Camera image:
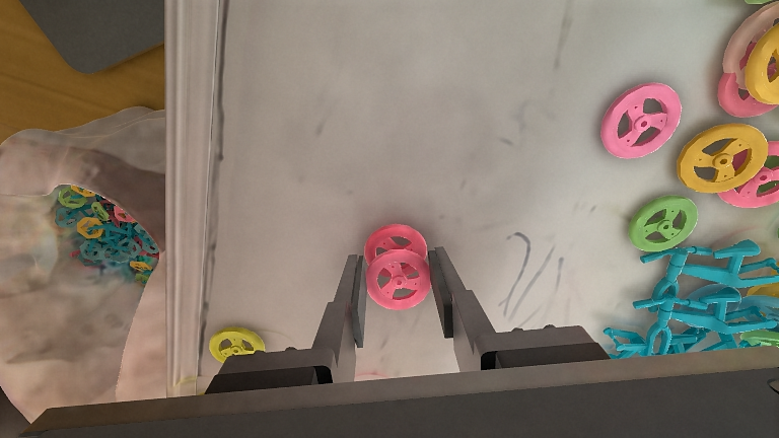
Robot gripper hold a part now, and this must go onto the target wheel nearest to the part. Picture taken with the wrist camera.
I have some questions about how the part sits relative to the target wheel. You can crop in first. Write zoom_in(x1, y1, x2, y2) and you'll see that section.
zoom_in(340, 230, 460, 350)
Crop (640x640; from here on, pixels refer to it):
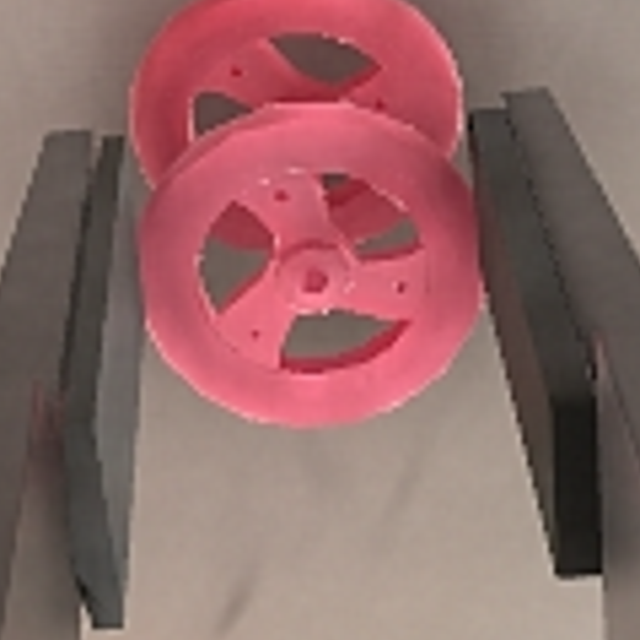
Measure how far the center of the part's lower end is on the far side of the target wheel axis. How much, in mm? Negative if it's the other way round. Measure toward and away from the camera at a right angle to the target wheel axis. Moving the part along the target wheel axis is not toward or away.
5.1
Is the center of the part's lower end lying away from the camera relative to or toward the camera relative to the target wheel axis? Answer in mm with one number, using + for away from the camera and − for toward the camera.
5.1
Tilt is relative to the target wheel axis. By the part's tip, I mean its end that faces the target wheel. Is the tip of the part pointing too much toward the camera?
No
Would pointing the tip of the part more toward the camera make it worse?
No
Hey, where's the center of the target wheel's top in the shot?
(297, 132)
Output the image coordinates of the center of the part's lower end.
(310, 252)
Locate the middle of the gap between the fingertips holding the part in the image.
(304, 196)
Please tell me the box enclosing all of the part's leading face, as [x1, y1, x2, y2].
[139, 95, 482, 400]
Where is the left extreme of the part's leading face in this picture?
(137, 265)
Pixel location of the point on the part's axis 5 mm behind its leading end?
(312, 282)
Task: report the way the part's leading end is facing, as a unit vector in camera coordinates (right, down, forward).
[-0.02, -0.34, 0.94]
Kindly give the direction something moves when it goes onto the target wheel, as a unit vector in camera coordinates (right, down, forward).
[-0.03, -0.49, 0.87]
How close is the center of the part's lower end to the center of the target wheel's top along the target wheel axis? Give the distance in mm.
10.7 mm
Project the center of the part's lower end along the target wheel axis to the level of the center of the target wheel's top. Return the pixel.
(304, 178)
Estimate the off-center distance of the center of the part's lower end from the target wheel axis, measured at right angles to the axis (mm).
5.2 mm
